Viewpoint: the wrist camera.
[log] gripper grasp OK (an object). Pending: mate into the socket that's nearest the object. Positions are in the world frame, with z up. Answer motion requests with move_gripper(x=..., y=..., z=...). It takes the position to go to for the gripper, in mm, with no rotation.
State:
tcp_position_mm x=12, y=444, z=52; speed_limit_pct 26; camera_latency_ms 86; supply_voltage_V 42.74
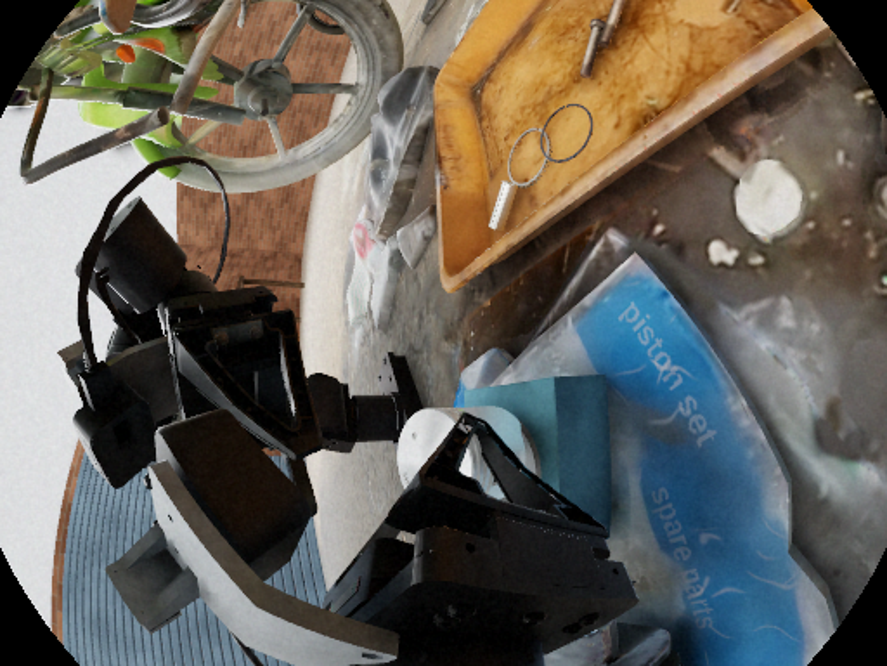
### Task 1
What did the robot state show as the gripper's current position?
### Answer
x=12, y=444, z=52
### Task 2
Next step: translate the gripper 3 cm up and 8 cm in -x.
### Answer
move_gripper(x=-68, y=444, z=82)
